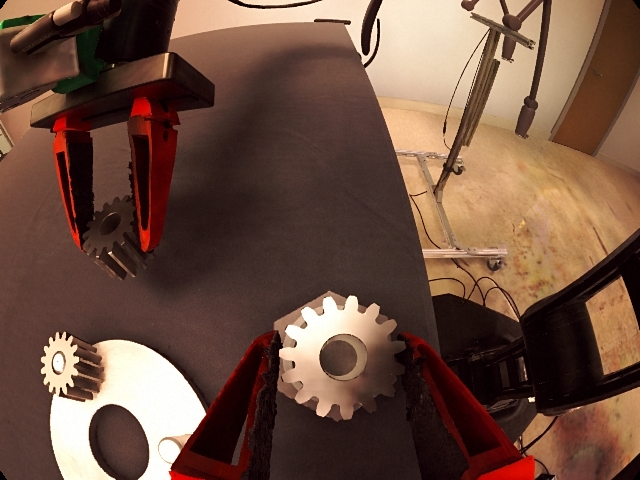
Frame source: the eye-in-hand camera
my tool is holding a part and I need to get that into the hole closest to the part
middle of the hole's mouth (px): (333, 352)
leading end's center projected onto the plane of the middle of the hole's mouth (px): (335, 365)
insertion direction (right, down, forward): [-0.02, 0.58, 0.82]
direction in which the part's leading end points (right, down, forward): [0.00, 0.43, 0.90]

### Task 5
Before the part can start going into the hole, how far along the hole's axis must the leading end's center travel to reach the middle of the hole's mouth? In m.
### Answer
Hard to tell when looking along the axis: probably 0.017 to 0.032 m. A look from the side would help.
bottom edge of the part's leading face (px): (339, 408)

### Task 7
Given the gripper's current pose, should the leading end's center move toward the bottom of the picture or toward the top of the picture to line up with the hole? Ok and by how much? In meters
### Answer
up, 0.006 m

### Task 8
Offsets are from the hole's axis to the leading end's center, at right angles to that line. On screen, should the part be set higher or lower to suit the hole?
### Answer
higher
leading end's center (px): (338, 358)
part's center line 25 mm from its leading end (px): (343, 357)

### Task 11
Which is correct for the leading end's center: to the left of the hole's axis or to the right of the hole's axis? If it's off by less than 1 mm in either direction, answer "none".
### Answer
none
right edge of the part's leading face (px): (389, 355)

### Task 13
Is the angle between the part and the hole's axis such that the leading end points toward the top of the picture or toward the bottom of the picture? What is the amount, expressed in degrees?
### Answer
up, 10 degrees
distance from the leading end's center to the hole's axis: 0.006 m
